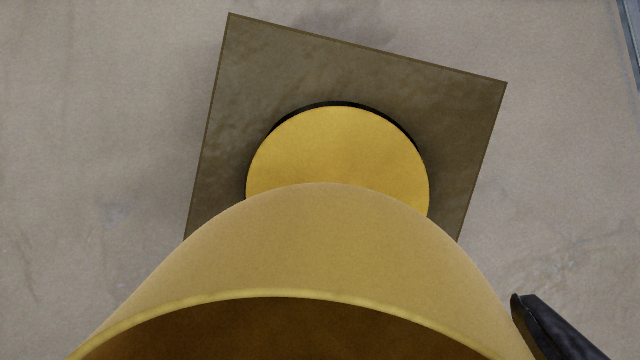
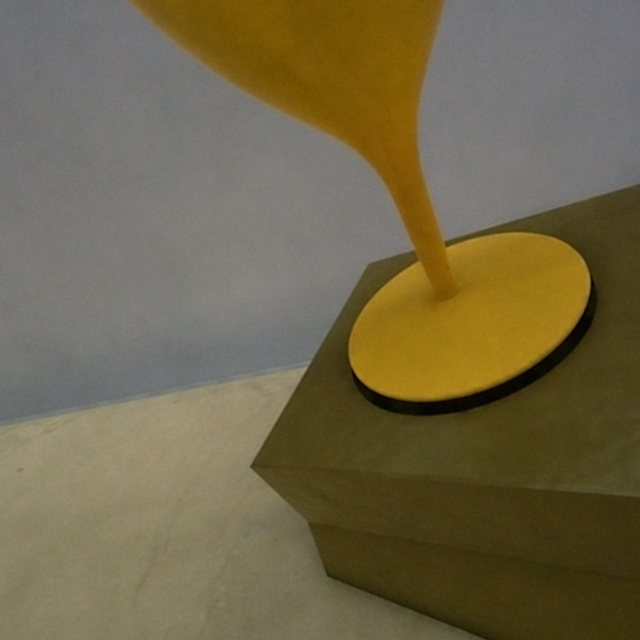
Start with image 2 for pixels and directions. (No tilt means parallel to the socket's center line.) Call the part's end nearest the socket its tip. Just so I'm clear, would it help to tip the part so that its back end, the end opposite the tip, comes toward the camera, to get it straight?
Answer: No

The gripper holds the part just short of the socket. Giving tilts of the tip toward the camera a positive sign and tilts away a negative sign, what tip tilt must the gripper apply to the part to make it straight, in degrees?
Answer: +4°

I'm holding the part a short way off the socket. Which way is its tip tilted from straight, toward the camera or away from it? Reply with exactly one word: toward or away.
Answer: away
